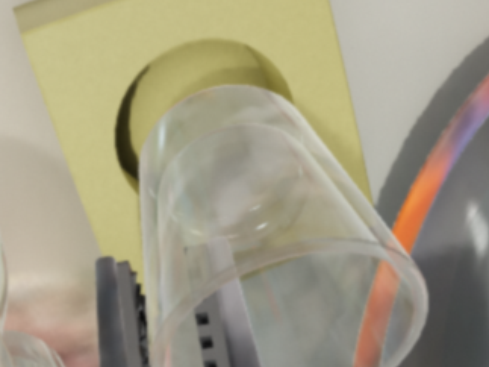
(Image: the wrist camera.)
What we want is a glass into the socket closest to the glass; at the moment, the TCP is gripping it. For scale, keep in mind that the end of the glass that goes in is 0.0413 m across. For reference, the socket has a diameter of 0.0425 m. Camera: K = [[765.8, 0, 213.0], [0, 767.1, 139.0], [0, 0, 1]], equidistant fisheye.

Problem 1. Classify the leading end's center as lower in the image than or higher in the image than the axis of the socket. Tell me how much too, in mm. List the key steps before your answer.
Leading end at (224, 155), socket at (208, 131)
Gap along the axis ≈ 7.0 mm
Pushed straight in, it lands at (214, 145)
Its miss has a component of 14.6 px toward the bottom of the picture
Scale that way ≈ 4.22 px/mm
Offset = 14.6 / 4.22 = 3.5 mm
Final answer: 3.5 mm lower
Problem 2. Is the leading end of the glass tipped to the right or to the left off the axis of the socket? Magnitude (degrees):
4 degrees right
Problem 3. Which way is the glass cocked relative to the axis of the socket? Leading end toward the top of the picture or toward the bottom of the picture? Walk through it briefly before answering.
Leading end at (224, 155)
50 mm back along its center line: (288, 329)
If it were straight, that would be at (318, 253)
The difference has a component of 80.1 px toward the bottom of the picture
At about 5.24 px/mm, that's 80.1 / 5.24 = 15.3 mm
Its tail end leans asin(15.3 / 50) = 18° that way, so its leading end points toward the top of the picture
Final answer: Up
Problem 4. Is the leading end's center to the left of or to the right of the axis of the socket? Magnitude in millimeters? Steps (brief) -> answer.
Leading end at (224, 155), socket at (208, 131)
Gap along the axis ≈ 7.0 mm
Pushed straight in, it lands at (214, 145)
Its miss has a component of 6.5 px to the right
Scale that way ≈ 4.26 px/mm
Offset = 6.5 / 4.26 = 1.5 mm
Final answer: 1.5 mm right
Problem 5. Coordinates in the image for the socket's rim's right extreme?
(295, 123)
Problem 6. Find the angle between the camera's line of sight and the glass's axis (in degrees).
39
